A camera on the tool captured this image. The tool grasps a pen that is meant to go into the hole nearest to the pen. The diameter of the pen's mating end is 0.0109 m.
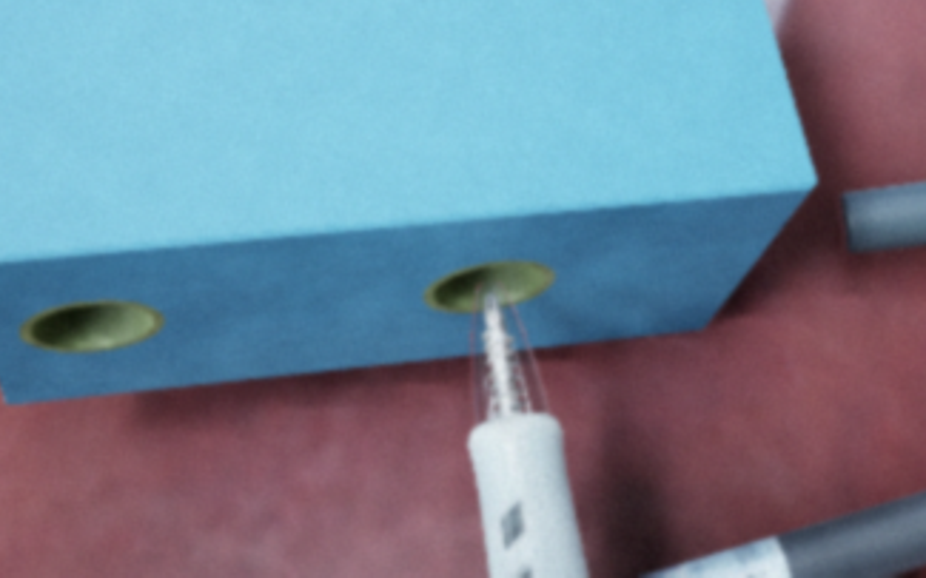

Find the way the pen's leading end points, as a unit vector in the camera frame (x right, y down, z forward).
[-0.16, -0.89, 0.42]

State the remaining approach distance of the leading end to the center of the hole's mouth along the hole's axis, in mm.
1.2 mm

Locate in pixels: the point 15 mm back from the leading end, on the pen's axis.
[510, 406]

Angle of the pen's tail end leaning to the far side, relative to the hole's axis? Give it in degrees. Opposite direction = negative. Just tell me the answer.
2

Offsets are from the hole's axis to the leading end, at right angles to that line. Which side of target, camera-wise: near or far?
Near.

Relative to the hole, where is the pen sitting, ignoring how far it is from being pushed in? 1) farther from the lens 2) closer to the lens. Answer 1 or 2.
2

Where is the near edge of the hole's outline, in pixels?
[485, 267]

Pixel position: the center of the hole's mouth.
[489, 287]

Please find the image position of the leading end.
[489, 283]

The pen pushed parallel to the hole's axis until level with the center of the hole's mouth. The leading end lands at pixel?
[487, 274]

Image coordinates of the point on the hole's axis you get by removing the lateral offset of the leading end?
[490, 297]
